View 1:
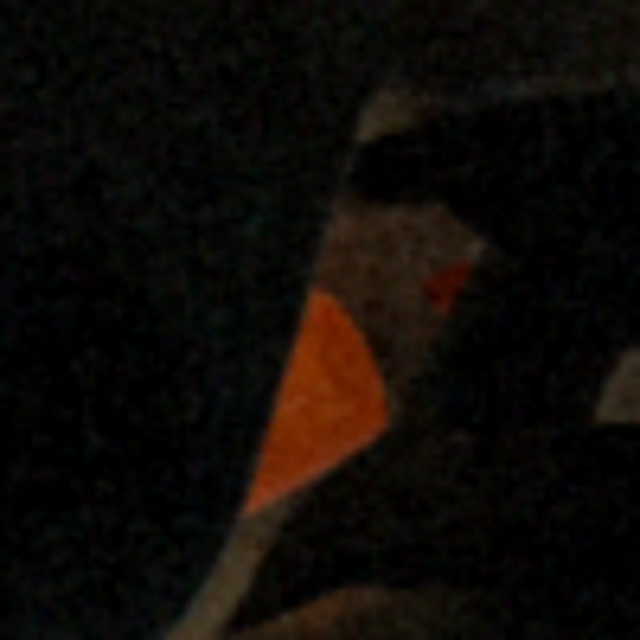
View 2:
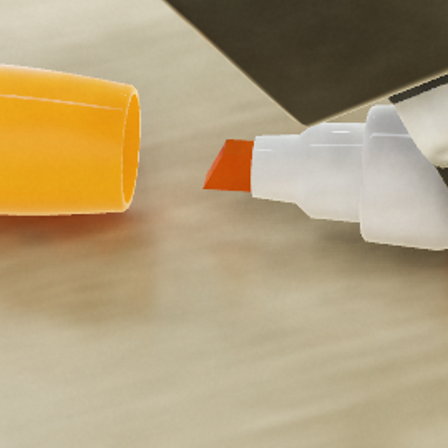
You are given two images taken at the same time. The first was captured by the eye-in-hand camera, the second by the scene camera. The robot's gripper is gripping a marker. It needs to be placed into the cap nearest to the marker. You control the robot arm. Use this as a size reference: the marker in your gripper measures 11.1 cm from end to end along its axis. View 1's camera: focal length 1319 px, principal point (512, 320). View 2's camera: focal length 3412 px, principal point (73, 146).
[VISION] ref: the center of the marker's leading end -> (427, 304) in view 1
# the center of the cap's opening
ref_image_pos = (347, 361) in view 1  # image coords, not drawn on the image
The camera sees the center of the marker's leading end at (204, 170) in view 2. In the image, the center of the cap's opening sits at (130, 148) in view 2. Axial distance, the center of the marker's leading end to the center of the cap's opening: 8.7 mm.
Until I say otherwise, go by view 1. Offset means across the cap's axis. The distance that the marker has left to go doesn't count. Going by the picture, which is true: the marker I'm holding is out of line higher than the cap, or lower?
higher

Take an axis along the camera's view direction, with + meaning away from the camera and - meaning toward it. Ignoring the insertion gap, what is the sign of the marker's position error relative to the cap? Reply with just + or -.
+
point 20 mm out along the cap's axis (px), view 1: (540, 270)
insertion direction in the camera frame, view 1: [-0.89, 0.42, 0.18]
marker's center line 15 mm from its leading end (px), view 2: (331, 178)
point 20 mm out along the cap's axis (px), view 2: (299, 160)
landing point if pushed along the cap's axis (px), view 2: (131, 165)
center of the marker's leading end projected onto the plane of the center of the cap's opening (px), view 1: (346, 342)

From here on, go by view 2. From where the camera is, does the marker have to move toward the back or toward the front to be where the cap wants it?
front

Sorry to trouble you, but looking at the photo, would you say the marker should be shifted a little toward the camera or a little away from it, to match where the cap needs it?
toward

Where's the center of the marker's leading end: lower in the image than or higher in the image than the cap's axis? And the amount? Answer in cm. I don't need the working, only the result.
lower, 0.20 cm

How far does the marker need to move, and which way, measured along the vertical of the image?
2.0 mm toward the top
